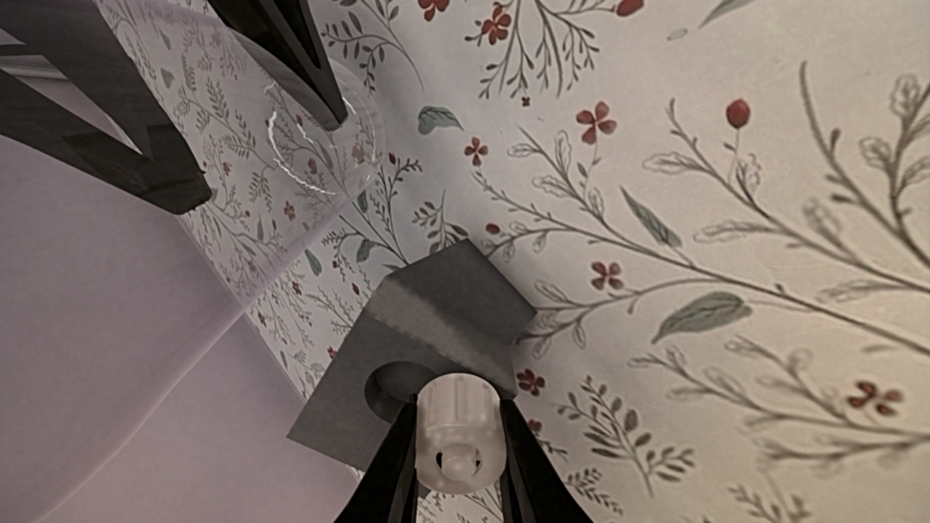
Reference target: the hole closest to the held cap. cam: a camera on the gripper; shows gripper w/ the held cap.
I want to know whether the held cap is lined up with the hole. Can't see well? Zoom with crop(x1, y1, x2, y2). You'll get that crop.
crop(230, 183, 570, 523)
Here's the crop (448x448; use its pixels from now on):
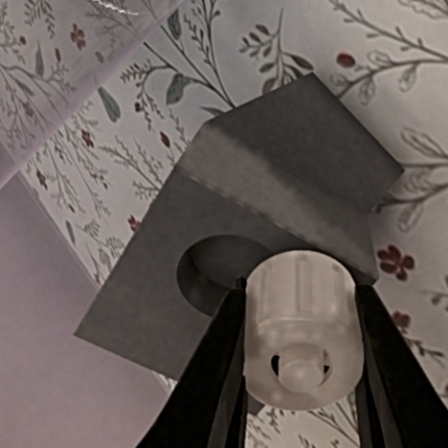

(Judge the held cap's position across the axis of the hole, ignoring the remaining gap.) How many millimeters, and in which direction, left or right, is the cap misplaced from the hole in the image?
18.1 mm, right

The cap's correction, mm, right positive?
-18.1 mm

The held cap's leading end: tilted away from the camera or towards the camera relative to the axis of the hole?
Away

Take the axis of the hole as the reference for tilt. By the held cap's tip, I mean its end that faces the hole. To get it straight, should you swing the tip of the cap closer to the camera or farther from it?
closer

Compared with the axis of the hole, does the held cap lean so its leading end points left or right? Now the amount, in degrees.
3° left

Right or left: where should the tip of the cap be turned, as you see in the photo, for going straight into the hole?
right

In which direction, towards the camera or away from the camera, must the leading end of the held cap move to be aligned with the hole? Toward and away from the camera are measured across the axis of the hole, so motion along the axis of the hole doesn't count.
Away

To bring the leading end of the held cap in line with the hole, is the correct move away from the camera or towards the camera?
Away

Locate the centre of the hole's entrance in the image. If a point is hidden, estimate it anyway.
(231,279)

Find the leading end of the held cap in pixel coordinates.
(299,297)

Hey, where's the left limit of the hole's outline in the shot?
(176,272)

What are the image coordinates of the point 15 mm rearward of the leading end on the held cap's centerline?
(300,350)

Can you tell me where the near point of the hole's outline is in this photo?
(236,235)

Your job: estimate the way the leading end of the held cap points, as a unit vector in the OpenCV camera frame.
[-0.04, -0.32, 0.95]

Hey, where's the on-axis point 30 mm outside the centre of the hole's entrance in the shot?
(200,394)

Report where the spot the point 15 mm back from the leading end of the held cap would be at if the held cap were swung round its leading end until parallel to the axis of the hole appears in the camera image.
(297,352)

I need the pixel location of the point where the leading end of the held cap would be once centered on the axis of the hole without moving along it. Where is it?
(226,297)

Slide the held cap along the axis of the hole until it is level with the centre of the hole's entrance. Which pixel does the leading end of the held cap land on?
(300,279)

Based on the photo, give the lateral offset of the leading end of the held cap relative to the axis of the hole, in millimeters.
18.5
